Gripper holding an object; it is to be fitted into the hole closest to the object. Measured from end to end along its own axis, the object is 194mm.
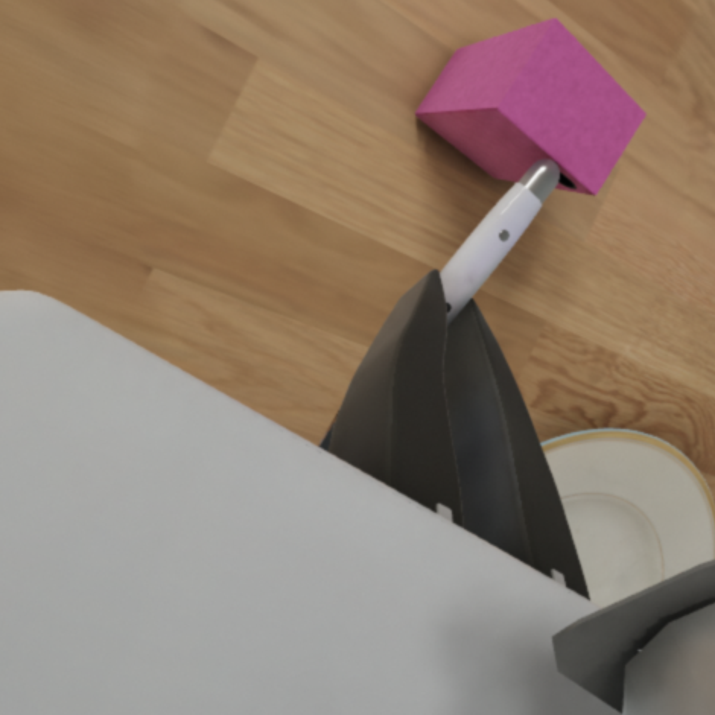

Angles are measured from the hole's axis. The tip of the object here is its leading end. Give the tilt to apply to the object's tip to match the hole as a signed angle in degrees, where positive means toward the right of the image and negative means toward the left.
-7°

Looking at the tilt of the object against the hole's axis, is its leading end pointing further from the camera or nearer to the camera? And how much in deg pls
Further, 2 degrees

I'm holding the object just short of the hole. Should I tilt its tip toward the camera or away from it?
Toward the camera.

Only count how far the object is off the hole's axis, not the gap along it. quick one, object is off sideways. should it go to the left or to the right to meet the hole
to the right

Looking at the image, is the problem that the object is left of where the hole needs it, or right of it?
It's left of it.

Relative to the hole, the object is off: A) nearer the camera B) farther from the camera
A

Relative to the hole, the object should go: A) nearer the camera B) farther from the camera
B

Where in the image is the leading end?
(554, 162)

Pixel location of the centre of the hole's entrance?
(558, 176)

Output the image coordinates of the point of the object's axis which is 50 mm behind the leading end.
(469, 268)

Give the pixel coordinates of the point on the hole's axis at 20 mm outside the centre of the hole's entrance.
(532, 218)

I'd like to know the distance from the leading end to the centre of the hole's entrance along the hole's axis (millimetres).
1.4 mm

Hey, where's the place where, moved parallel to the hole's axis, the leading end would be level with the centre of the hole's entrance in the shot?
(556, 159)

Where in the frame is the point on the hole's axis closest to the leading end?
(556, 179)

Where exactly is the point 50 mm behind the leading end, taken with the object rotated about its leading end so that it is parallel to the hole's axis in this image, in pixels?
(482, 277)
